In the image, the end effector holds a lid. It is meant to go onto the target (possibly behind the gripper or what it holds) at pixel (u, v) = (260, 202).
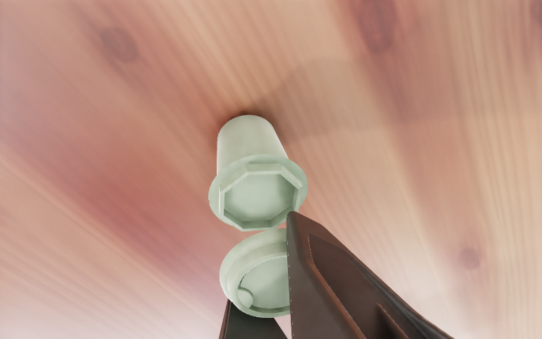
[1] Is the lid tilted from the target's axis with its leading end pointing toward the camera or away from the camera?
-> Away

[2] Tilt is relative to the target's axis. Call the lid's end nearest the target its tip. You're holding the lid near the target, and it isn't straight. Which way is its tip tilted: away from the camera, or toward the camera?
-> away

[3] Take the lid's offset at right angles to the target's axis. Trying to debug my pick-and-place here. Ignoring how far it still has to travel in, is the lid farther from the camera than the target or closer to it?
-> Farther

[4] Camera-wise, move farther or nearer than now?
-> Nearer
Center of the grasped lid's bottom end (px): (275, 269)
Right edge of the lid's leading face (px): (330, 255)
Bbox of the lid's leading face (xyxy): [219, 227, 330, 304]
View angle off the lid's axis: 50°
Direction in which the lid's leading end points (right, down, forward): [-0.17, -0.58, 0.80]
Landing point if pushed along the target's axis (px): (264, 219)
